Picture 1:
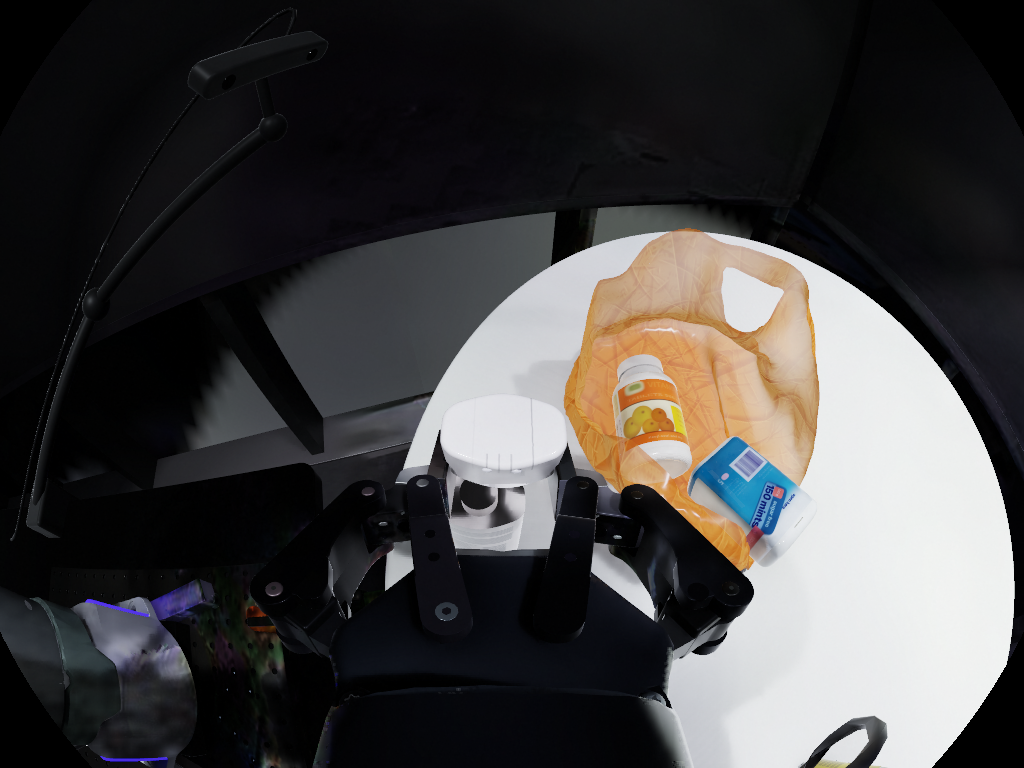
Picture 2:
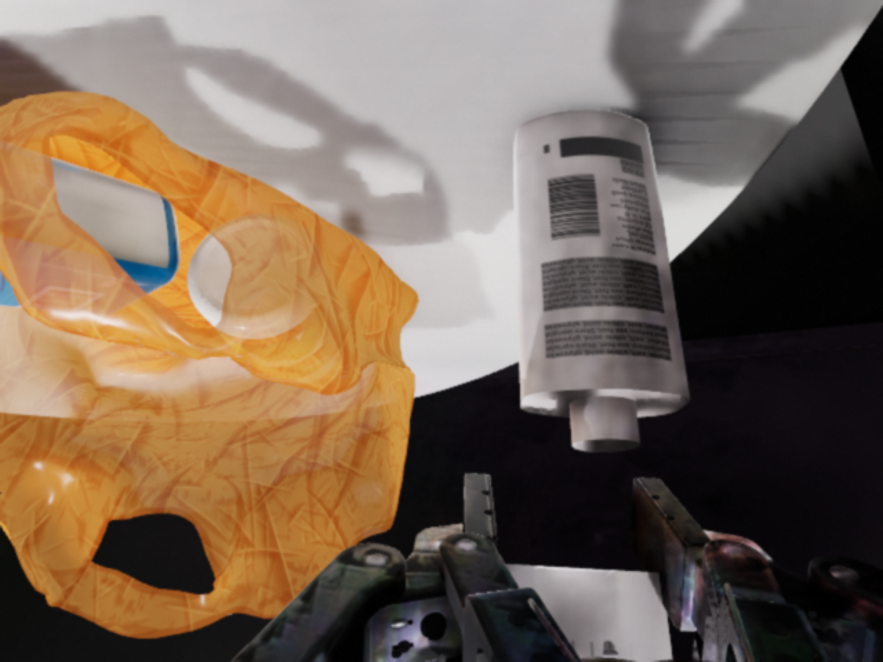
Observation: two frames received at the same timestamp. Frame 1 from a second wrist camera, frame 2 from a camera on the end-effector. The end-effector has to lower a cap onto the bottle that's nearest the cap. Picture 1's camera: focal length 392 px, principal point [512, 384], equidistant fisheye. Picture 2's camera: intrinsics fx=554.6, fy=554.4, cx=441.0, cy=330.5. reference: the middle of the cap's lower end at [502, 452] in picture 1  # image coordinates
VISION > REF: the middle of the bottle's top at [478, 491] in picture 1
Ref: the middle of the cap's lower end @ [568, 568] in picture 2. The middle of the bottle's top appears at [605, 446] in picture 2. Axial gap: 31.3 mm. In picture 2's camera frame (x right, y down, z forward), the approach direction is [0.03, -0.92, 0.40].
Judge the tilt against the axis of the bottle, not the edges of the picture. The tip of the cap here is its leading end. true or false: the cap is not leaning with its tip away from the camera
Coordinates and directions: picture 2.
false

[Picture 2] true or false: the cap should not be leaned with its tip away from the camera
true

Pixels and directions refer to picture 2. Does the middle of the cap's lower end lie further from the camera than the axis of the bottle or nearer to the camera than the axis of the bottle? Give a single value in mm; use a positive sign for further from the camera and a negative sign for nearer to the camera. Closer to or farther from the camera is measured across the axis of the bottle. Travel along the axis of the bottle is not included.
3

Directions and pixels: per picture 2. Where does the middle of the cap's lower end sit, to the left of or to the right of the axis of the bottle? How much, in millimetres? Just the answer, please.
12 mm left

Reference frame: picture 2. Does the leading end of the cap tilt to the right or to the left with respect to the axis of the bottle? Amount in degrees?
1° right

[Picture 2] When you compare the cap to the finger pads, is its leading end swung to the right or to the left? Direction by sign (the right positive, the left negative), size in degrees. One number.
1
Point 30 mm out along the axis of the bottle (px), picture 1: [475, 466]
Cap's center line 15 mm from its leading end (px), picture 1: [503, 435]
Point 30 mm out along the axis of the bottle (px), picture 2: [616, 564]
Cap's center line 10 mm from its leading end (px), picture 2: [570, 611]
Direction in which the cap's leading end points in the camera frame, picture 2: [0.05, -0.91, 0.42]
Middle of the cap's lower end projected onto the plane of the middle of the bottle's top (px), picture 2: [561, 449]
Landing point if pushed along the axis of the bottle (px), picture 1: [502, 480]

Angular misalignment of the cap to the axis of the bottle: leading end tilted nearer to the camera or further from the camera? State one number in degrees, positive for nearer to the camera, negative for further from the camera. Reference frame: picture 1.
-2

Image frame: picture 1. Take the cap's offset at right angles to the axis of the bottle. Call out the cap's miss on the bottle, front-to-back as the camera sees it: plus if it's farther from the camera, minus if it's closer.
+5 mm

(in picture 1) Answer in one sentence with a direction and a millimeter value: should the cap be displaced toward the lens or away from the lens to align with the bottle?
It should be displaced 5 mm toward the lens.
